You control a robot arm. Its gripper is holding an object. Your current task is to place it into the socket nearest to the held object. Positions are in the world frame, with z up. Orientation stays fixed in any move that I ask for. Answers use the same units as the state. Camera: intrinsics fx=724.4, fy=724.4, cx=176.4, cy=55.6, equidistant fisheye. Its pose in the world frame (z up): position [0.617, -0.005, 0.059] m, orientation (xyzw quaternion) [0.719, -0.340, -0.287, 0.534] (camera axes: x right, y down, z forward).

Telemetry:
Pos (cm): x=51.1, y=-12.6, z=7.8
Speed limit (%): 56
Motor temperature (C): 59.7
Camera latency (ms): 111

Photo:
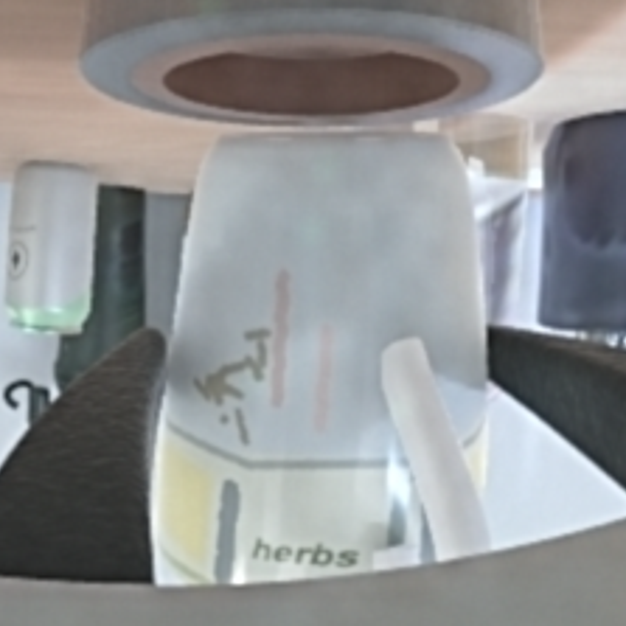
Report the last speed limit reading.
56%
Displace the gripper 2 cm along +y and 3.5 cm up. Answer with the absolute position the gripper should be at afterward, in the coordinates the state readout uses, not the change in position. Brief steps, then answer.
Now at x=51.1, y=-12.6, z=7.8
Move by x=0.0, y=2.0, z=3.5
x: 51.1 + 0.0 = 51.1
y: -12.6 + 2.0 = -10.6
z: 7.8 + 3.5 = 11.3
Answer: x=51.1, y=-10.6, z=11.3
